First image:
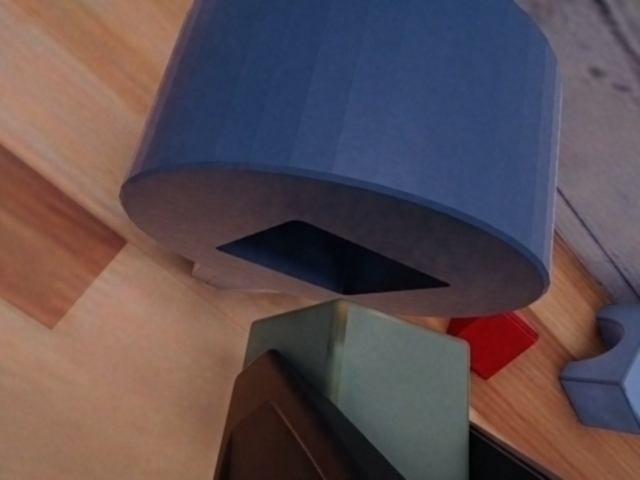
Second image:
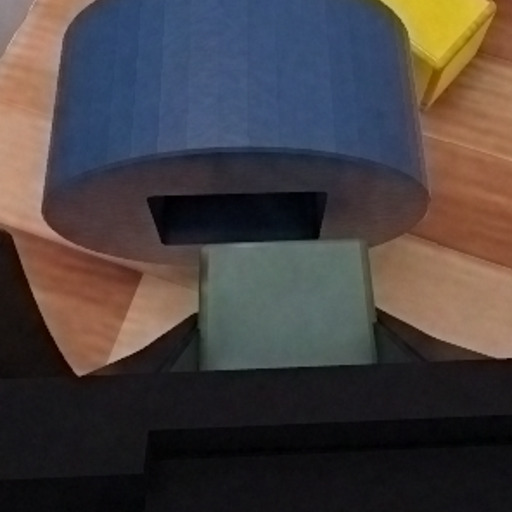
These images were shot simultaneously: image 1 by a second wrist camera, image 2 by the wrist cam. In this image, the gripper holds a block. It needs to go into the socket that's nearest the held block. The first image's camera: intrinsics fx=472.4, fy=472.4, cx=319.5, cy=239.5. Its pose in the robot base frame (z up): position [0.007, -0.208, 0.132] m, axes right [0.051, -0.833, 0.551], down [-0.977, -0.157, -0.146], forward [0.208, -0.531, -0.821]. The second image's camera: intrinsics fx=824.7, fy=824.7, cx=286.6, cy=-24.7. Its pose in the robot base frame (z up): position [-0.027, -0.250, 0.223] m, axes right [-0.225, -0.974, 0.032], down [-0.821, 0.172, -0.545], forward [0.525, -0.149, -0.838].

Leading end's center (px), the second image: (281, 268)
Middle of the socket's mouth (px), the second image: (238, 220)
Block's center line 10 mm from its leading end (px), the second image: (284, 323)
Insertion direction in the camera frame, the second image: [-0.04, -0.84, 0.54]
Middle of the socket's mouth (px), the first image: (326, 266)
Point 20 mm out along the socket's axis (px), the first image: (302, 374)
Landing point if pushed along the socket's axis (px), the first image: (365, 278)

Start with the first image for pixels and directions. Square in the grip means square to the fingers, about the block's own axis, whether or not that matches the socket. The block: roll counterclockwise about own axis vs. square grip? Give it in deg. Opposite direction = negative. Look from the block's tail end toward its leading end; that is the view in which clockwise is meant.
-1

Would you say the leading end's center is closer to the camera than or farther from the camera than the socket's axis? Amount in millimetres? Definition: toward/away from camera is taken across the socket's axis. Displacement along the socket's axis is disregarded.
3 mm farther
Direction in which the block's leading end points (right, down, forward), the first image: [0.14, -0.91, 0.40]
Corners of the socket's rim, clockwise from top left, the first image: (213, 248), (295, 217), (454, 286), (344, 295)
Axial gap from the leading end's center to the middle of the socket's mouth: 10 mm

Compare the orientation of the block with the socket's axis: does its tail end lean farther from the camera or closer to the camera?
Closer

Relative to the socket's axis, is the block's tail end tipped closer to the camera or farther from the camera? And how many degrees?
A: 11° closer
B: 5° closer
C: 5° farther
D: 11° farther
B
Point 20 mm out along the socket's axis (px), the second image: (239, 328)
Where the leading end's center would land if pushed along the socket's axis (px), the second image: (280, 216)
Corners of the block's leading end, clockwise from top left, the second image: (197, 241), (368, 235), (354, 292), (206, 297)
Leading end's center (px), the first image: (356, 329)
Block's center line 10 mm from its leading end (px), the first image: (349, 384)
